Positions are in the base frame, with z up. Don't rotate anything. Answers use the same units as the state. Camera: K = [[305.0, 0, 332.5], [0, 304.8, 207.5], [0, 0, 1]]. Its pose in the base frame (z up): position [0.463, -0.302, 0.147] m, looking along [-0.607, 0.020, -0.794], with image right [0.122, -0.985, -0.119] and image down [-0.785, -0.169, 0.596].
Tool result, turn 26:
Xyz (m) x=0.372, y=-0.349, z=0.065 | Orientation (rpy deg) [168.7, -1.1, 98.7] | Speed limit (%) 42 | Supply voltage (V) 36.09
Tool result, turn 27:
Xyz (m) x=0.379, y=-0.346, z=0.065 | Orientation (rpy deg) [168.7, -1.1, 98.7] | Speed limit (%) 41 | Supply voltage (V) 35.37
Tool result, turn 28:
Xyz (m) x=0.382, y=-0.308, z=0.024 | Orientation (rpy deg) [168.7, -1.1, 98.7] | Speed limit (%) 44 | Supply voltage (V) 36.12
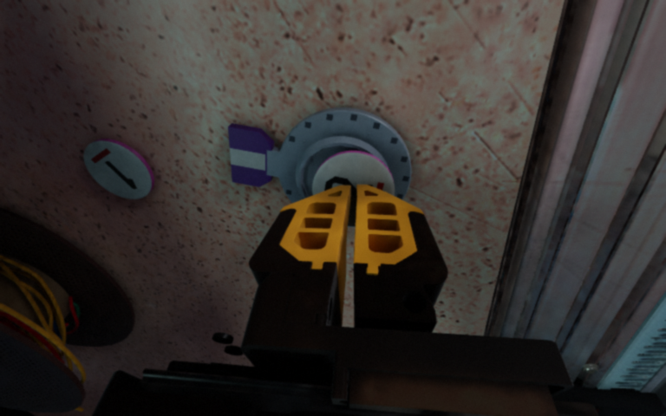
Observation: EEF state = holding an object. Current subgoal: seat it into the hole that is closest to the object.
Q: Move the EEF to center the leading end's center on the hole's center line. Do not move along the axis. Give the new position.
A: x=0.379, y=-0.302, z=0.024
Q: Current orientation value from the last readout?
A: [168.7, -1.1, 98.7]
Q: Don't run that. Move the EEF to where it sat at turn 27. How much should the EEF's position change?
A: x=-0.003, y=-0.038, z=0.041
